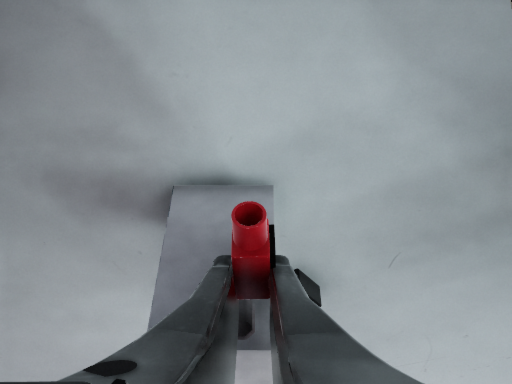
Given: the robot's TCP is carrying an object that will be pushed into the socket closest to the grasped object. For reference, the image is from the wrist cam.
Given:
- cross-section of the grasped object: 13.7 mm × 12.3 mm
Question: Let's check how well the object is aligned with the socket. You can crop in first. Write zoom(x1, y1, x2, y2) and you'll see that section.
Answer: zoom(160, 190, 350, 380)
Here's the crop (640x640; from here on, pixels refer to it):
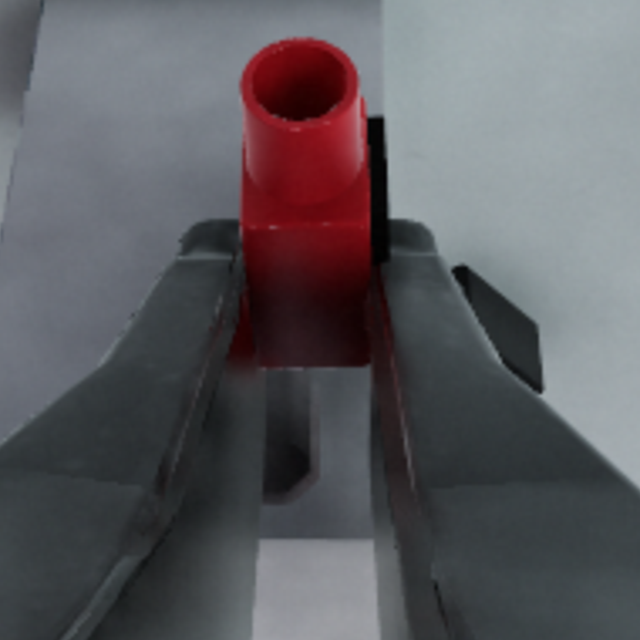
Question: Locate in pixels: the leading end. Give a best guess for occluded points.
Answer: [322, 302]
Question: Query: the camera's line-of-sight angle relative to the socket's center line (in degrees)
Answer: 26.8°
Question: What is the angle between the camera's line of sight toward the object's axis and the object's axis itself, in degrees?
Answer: 30.3°
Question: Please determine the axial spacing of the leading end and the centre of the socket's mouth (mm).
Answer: 19.9 mm
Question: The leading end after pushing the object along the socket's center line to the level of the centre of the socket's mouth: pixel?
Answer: [324, 403]
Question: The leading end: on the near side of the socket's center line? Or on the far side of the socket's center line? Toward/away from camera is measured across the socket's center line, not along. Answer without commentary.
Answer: Far side
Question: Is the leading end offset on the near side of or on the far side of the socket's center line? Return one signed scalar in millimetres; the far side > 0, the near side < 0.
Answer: 1.5
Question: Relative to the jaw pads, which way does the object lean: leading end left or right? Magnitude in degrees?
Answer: Left, 0.2°
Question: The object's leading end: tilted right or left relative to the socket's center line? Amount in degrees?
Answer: Right, 1.0°
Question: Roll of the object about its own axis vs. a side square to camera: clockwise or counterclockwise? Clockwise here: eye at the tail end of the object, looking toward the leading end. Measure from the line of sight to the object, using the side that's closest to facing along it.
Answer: Clockwise
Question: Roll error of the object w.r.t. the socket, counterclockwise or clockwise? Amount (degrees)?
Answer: Counterclockwise, 1.1°
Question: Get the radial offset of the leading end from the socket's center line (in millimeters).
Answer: 8.5 mm
